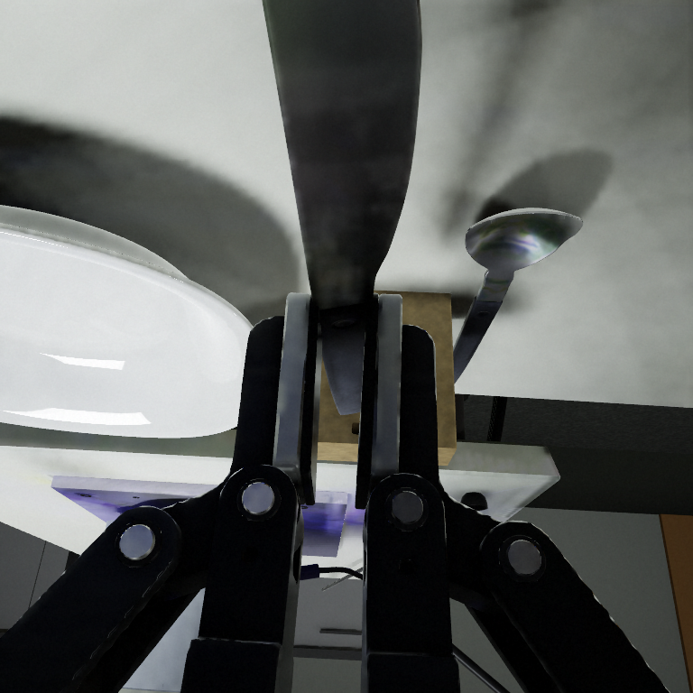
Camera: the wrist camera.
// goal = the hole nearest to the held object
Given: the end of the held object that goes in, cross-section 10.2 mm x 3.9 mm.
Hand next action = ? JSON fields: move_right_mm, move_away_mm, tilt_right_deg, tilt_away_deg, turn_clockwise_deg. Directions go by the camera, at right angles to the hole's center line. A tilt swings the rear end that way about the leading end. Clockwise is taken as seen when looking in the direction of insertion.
{"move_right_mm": 6.7, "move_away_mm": 2.3, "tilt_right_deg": 1, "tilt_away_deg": 11, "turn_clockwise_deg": 12}
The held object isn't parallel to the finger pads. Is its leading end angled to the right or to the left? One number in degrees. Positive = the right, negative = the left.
1
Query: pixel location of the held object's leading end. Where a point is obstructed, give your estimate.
[350, 409]
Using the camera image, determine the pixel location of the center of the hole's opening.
[365, 429]
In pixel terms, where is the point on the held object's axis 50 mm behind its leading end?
[348, 379]
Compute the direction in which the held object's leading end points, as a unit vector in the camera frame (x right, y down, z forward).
[0.02, 0.28, 0.96]
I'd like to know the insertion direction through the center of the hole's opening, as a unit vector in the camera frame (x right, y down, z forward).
[-0.01, 0.45, 0.89]
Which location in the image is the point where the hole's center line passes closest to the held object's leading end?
[368, 405]
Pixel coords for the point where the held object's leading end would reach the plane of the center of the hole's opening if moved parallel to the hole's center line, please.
[349, 433]
